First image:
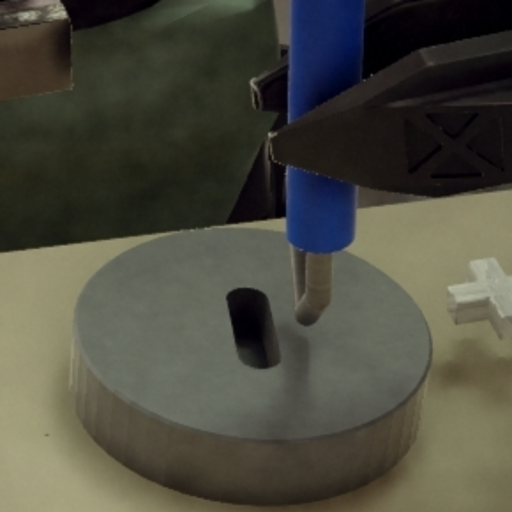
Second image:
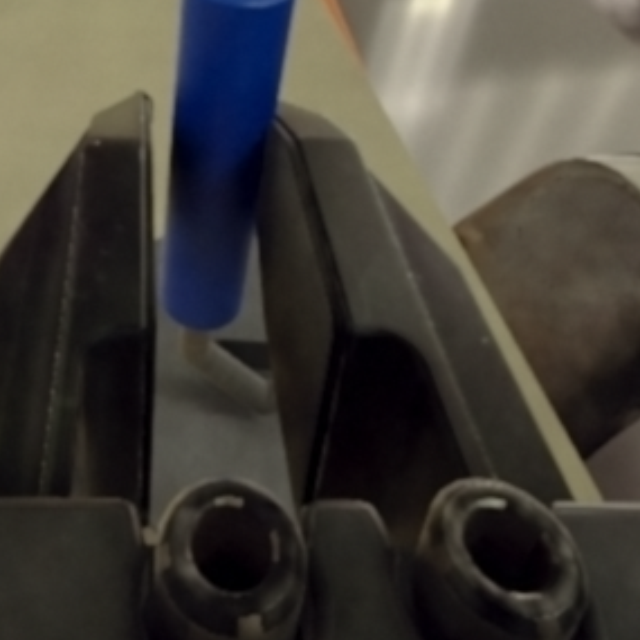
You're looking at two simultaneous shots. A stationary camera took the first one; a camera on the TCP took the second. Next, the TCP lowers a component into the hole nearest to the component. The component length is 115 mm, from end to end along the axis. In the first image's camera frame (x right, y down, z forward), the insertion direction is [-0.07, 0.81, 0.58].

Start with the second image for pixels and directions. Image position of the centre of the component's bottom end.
(262, 407)

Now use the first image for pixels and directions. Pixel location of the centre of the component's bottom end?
(306, 323)

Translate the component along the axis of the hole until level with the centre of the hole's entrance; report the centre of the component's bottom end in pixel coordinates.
(304, 336)

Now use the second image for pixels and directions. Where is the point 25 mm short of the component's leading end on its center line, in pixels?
(282, 318)

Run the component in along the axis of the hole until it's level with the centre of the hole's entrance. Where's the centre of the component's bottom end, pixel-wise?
(260, 416)

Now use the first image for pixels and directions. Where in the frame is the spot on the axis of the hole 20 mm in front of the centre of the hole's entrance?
(263, 244)

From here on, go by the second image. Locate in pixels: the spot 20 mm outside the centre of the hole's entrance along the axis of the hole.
(288, 303)

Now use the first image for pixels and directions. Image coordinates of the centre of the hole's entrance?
(253, 327)

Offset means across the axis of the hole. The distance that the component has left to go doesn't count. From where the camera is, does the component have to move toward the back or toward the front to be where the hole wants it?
back

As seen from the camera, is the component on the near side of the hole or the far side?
near

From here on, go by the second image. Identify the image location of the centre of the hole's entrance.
(274, 363)
